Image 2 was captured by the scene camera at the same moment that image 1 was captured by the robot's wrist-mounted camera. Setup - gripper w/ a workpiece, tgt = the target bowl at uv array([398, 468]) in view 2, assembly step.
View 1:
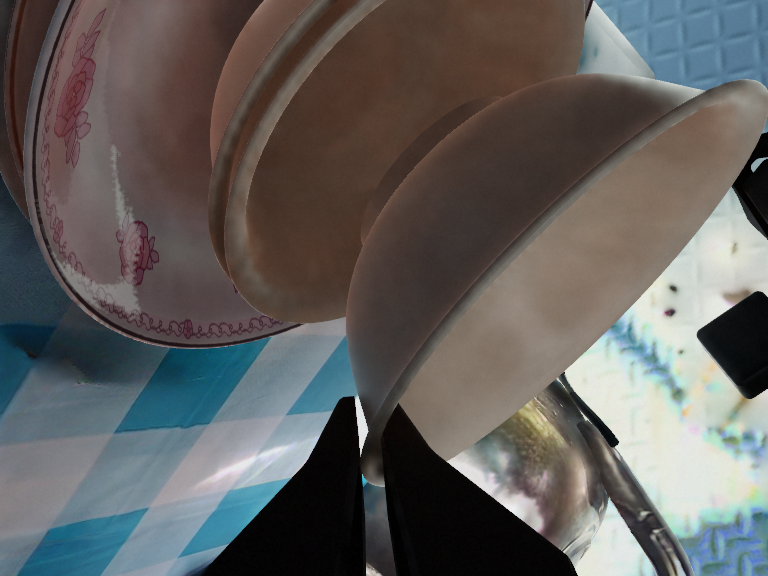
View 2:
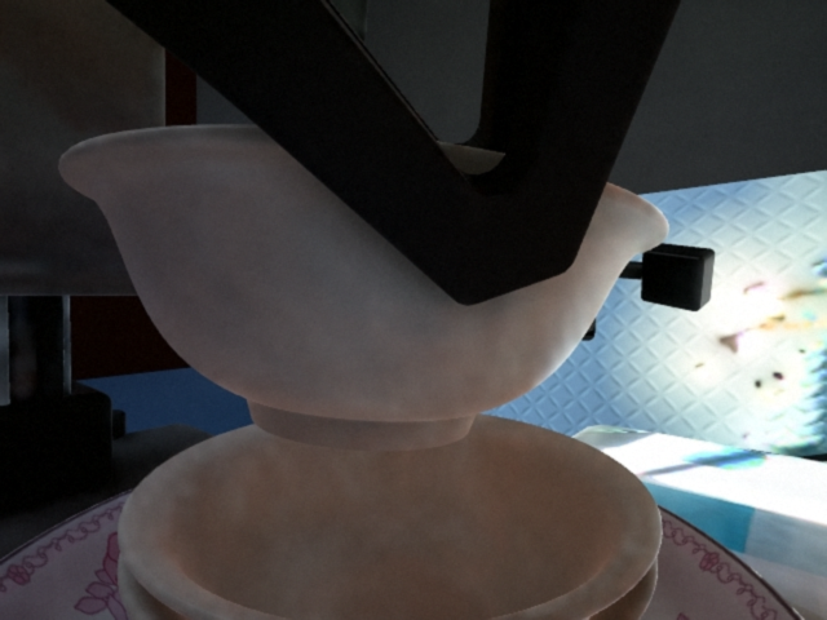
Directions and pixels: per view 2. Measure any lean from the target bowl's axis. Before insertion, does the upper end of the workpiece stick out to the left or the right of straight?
right
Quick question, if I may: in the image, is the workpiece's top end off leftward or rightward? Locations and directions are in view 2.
It is off 4° rightward.
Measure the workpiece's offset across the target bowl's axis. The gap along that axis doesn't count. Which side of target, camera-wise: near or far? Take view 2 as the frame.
Near.
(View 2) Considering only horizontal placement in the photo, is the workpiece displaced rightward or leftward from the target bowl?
It's displaced leftward.
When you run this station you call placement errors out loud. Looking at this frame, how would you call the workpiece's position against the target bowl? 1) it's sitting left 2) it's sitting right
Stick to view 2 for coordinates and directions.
1
